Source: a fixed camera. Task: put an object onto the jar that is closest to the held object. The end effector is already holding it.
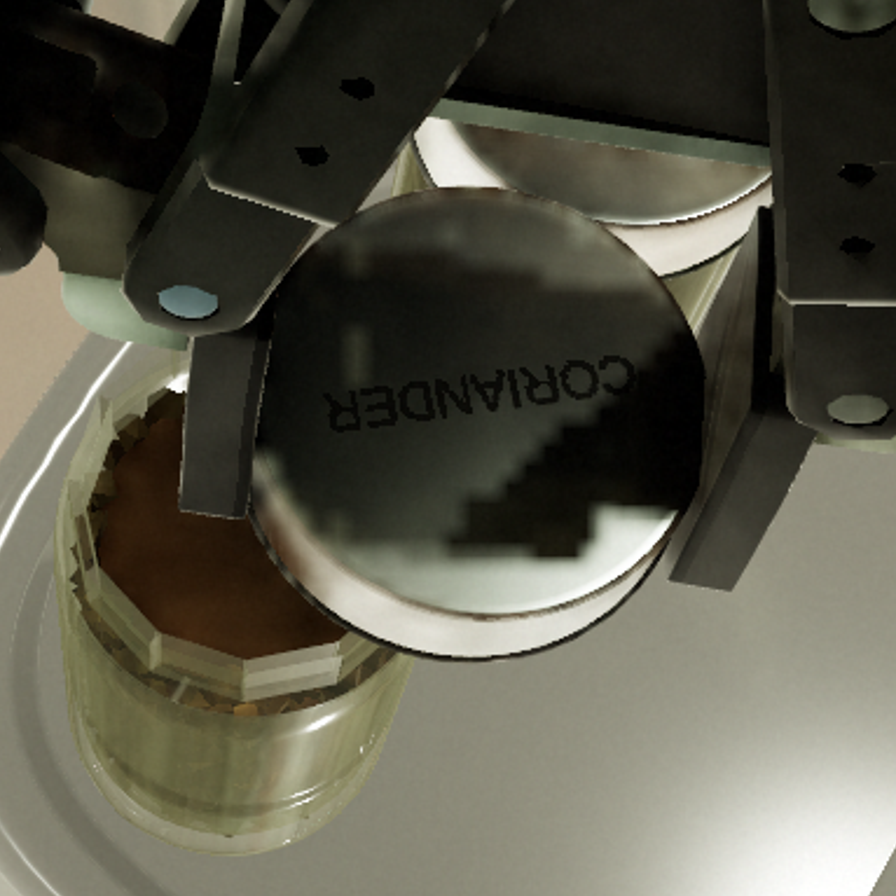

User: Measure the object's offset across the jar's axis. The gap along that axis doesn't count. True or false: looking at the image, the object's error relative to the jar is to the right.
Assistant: True
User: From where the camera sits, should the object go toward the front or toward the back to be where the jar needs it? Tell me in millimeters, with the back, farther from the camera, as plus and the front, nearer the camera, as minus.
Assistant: -7.1 mm
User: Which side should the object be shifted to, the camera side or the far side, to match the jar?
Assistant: The camera side, 7.1 mm.
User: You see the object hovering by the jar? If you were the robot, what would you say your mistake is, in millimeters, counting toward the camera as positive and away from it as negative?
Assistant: -7.1 mm
